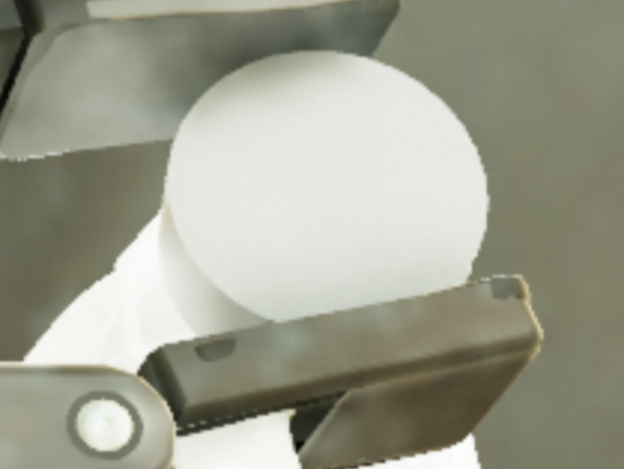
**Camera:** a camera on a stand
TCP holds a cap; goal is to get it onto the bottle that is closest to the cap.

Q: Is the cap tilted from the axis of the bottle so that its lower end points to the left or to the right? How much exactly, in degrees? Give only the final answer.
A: Left, 4 deg
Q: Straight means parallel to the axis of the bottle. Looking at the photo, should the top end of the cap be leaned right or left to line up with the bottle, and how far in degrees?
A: Left, 4°
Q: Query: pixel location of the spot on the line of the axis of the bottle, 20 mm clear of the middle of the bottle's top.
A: (246, 188)
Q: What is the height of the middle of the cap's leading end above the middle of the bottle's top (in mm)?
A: 2.4 mm
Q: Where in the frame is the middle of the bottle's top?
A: (240, 291)
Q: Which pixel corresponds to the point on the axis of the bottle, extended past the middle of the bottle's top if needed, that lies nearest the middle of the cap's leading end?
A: (241, 279)
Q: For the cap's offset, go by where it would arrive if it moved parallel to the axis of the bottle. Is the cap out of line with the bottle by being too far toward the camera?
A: No
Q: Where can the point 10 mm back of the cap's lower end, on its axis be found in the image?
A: (326, 197)
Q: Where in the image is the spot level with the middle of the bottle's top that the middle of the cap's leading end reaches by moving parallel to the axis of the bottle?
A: (310, 259)
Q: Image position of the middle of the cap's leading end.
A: (311, 248)
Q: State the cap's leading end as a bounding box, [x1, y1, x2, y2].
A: [158, 116, 463, 389]
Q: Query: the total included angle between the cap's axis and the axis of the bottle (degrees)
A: 4 deg
